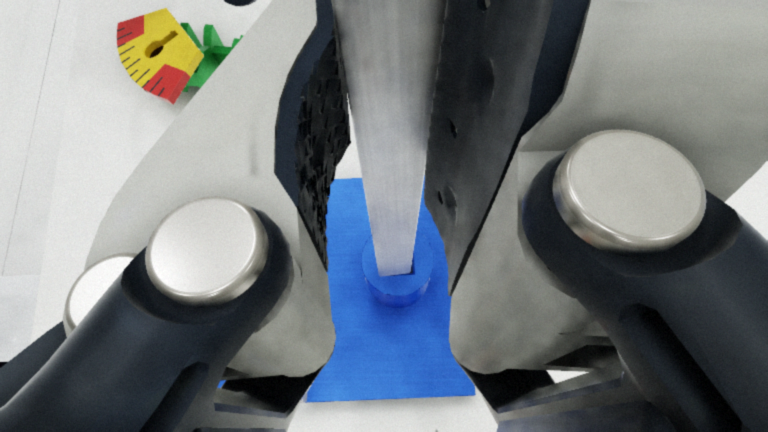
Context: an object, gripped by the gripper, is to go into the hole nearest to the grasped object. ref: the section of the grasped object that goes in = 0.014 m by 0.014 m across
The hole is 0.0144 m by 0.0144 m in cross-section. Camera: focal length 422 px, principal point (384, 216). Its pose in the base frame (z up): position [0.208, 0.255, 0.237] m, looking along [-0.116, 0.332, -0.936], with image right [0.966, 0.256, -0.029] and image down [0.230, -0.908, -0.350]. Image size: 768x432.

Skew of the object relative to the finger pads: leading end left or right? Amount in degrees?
0 deg
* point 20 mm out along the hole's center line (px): (397, 247)

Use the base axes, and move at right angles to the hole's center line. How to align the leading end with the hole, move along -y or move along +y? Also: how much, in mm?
+y, 5 mm

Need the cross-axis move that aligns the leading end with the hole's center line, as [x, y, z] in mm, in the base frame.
[0.7, 5.4, 0.0]
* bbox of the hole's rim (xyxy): [381, 243, 413, 275]

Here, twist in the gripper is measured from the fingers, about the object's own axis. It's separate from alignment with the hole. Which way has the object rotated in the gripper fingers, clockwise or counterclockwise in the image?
Counterclockwise

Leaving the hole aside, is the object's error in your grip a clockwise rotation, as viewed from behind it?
No

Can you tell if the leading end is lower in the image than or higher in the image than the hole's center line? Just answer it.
lower

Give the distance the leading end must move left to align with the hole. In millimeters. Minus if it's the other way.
-2
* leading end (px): (392, 259)
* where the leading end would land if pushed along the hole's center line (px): (393, 269)

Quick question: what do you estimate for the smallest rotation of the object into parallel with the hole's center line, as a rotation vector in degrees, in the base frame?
[0, 0, 0]

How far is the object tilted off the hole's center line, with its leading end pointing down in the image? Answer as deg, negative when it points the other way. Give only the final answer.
0

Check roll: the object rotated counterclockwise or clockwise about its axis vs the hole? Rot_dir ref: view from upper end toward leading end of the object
counterclockwise

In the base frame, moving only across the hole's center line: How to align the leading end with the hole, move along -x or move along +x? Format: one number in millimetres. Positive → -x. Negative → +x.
-1
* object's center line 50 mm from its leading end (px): (391, 222)
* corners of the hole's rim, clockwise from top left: (381, 245), (411, 243), (413, 273), (382, 275)
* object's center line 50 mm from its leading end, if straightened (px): (391, 222)
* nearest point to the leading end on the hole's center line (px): (397, 248)

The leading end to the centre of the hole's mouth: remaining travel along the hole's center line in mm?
Unclear from nearly end-on: roughly 6 to 27 mm. A side view would help.
